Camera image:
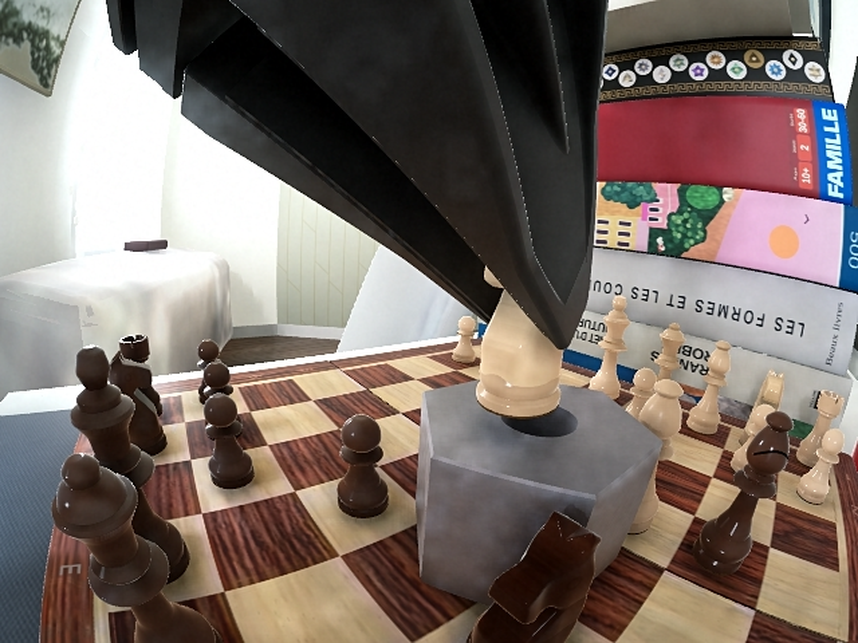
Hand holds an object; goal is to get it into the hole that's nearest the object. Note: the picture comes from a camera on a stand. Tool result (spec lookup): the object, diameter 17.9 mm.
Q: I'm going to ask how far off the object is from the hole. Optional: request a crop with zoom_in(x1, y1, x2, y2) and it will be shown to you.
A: zoom_in(400, 300, 640, 540)
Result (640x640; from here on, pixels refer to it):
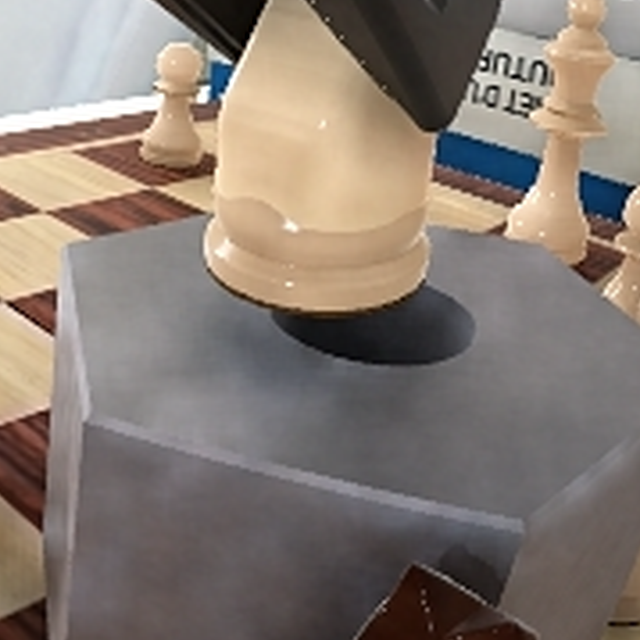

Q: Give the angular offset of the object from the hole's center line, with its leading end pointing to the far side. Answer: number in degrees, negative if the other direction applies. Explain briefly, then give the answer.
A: Leading end at (315, 263)
10 mm back along its center line: (325, 145)
If it were straight, that would be at (333, 144)
The difference has a component of 2.0 px to the near side
At about 3.63 px/mm, that's 2.0 / 3.63 = 0.6 mm
Its rear end leans asin(0.6 / 10) = 3° that way, so its leading end points to the far side
=> 3

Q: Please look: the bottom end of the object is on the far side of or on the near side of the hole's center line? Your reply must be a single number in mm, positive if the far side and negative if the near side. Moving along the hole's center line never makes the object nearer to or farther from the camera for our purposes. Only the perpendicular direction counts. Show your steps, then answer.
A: Leading end at (315, 263), hole at (372, 313)
Gap along the axis ≈ 5.9 mm
Pushed straight in, it lands at (305, 328)
Its miss has a component of 25.4 px to the near side
Scale that way ≈ 5.16 px/mm
Offset = 25.4 / 5.16 = 4.9 mm
=> -4.9

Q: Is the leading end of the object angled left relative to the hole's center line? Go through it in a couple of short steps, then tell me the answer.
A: Leading end at (315, 263)
10 mm back along its center line: (325, 145)
If it were straight, that would be at (333, 144)
The difference has a component of 7.0 px left
At about 12.9 px/mm, that's 7.0 / 12.9 = 0.5 mm
Its rear end leans asin(0.5 / 10) = 3° that way, so its leading end points right
=> no

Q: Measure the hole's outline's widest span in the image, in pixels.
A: 212 px

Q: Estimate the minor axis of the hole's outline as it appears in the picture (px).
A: 91 px

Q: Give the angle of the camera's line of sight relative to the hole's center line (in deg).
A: 65°

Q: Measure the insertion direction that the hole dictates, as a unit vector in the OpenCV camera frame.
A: [-0.06, 0.98, 0.21]

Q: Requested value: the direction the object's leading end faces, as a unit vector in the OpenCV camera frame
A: [0.01, 0.97, 0.25]
